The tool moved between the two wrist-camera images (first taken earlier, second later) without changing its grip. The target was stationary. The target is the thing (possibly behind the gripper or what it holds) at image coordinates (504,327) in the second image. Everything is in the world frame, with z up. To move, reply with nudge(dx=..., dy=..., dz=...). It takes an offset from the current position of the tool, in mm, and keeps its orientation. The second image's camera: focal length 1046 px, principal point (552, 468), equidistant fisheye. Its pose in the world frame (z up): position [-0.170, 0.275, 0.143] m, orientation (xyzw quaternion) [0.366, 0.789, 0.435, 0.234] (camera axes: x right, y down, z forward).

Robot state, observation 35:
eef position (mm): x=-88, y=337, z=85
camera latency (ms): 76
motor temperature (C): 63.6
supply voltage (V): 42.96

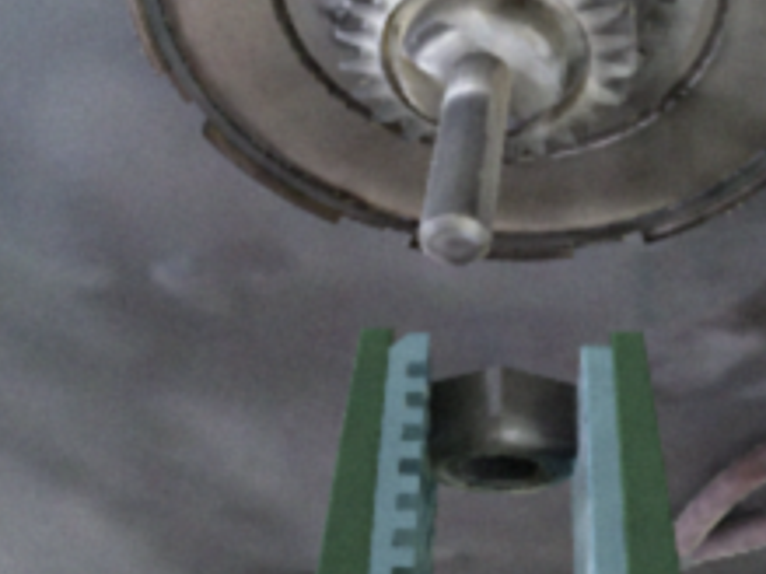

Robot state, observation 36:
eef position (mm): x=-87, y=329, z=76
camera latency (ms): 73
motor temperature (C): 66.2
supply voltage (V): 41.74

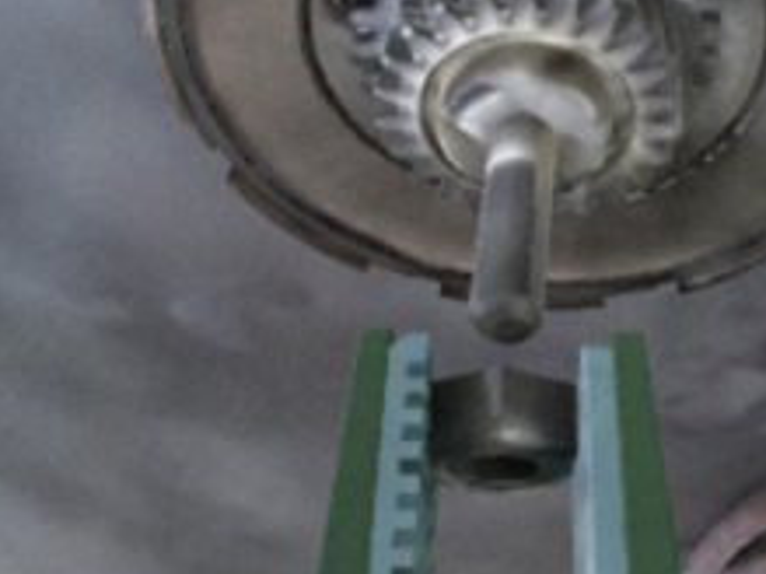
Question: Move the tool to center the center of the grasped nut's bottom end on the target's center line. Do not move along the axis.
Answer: nudge(dx=1, dy=0, dz=0)
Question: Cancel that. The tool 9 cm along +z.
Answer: nudge(dx=0, dy=0, dz=90)
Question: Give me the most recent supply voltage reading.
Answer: 41.74 V
